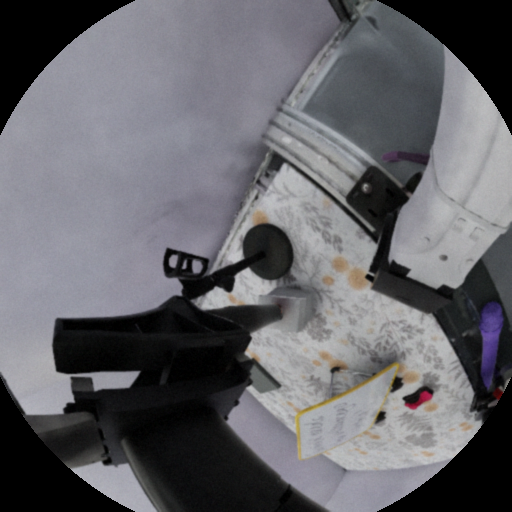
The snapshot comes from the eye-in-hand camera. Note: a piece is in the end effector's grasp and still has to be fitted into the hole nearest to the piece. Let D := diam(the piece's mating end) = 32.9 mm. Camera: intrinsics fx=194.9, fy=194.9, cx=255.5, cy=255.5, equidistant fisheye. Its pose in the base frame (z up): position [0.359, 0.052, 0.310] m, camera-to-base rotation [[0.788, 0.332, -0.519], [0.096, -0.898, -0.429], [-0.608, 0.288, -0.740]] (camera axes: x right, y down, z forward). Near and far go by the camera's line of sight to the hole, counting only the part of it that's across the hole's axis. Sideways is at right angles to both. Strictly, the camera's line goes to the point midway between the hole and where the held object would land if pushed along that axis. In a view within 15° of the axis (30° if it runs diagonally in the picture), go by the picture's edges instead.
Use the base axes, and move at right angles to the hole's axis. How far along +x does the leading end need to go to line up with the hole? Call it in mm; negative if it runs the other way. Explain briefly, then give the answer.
Move toward the bottom of the picture ≈ -0.1 mm, along [0.66, -0.67, 0.33]
Move to the far side ≈ 2.1 mm, along [-0.75, -0.59, 0.30]
x: -0.1 × 0.66 + 2.1 × -0.75 = -1.6 mm
So: -1.6
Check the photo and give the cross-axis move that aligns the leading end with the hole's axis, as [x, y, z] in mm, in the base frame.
[-1.7, -1.1, 0.6]
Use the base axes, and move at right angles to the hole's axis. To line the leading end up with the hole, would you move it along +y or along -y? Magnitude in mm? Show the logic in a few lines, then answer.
Move toward the bottom of the picture ≈ -0.1 mm, along [0.66, -0.67, 0.33]
Move to the far side ≈ 2.1 mm, along [-0.75, -0.59, 0.30]
y: -0.1 × -0.67 + 2.1 × -0.59 = -1.2 mm
So: -y, 1.2 mm
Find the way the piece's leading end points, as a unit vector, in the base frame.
[0.01, -0.44, -0.90]
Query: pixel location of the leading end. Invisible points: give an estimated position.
(275, 312)
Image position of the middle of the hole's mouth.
(274, 312)
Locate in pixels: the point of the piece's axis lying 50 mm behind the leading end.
(260, 316)
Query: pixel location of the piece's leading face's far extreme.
(268, 314)
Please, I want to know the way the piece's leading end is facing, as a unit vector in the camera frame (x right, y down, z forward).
[0.51, 0.14, 0.85]
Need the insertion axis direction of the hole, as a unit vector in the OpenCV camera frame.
[0.49, 0.15, 0.86]
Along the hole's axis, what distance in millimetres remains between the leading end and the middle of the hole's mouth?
Unclear from this far: about 0 to 26 mm. A closer look would help.
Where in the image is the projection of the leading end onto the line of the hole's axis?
(274, 312)
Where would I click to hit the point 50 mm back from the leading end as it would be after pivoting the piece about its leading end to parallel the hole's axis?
(261, 316)
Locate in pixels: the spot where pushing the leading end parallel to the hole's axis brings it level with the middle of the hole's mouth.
(275, 312)
